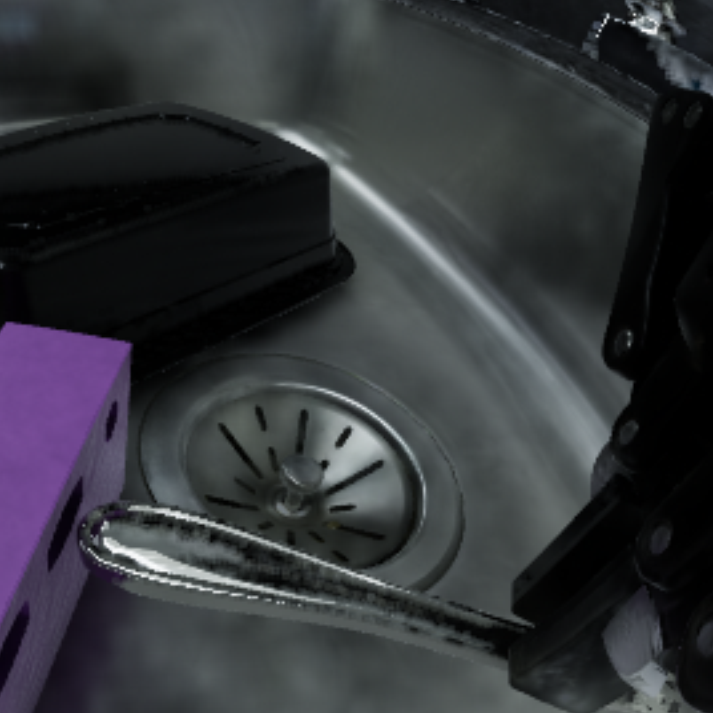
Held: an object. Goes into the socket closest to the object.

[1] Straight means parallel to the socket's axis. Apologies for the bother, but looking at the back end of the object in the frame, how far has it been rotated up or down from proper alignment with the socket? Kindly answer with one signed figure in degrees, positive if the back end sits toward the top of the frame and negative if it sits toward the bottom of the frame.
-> +2°

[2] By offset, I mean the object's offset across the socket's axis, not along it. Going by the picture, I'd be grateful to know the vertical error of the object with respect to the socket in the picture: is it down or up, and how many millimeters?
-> Down, 1.0 mm

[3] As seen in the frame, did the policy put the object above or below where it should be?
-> Below

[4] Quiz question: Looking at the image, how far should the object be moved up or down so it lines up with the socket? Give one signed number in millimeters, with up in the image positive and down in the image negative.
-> +1.0 mm

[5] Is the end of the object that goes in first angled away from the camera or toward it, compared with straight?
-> away
